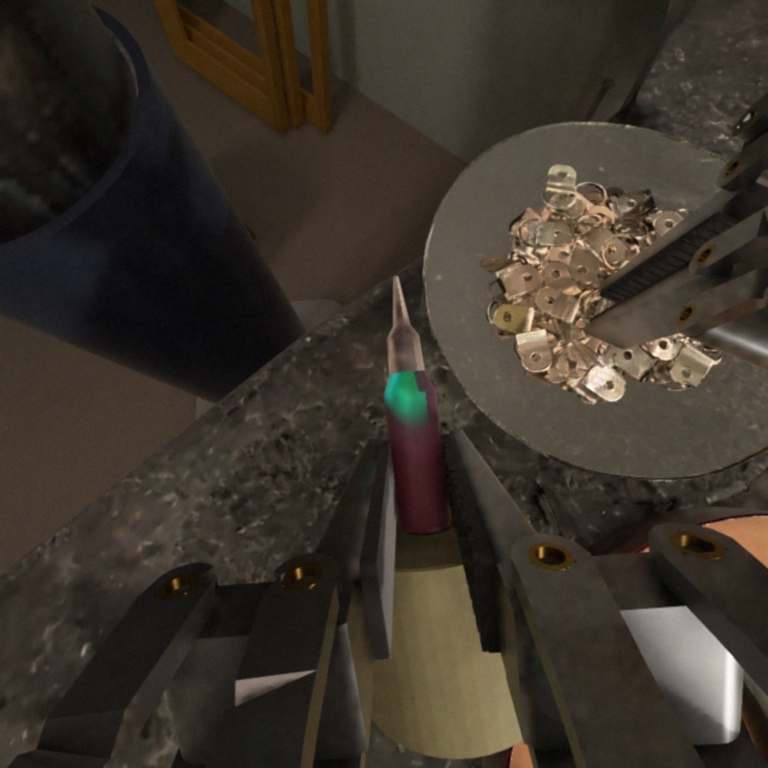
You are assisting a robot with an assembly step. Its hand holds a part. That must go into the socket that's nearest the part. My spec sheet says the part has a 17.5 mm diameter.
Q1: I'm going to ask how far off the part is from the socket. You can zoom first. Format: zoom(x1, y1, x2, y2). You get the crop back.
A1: zoom(240, 350, 540, 650)
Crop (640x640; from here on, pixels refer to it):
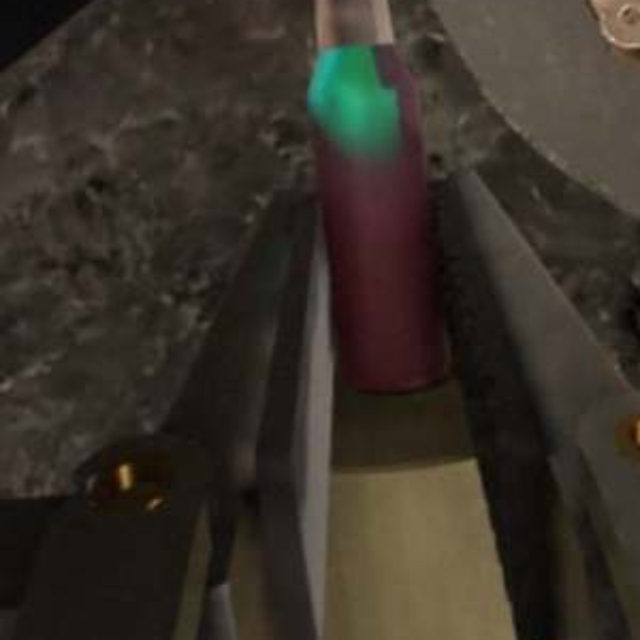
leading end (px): [395, 372]
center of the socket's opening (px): [406, 371]
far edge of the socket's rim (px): [402, 352]
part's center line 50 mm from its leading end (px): [357, 54]
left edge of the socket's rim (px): [348, 380]
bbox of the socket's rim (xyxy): [348, 350, 465, 395]
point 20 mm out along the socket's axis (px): [385, 252]
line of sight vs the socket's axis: 71 deg
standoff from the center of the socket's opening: 3.2 mm
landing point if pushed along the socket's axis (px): [398, 392]
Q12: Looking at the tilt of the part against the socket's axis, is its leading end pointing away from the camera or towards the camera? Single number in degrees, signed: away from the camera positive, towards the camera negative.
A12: 0
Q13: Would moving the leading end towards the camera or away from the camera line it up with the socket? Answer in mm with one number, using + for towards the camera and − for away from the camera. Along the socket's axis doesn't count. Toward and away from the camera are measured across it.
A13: -8.7
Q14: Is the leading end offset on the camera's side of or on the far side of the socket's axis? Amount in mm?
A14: camera's side, 8.7 mm
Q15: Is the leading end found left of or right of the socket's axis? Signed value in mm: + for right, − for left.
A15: -1.9
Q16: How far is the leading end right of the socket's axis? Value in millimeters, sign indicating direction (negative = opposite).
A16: -1.9
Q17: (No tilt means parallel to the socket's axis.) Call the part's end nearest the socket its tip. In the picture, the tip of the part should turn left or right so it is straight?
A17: right
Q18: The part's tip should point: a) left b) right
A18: b
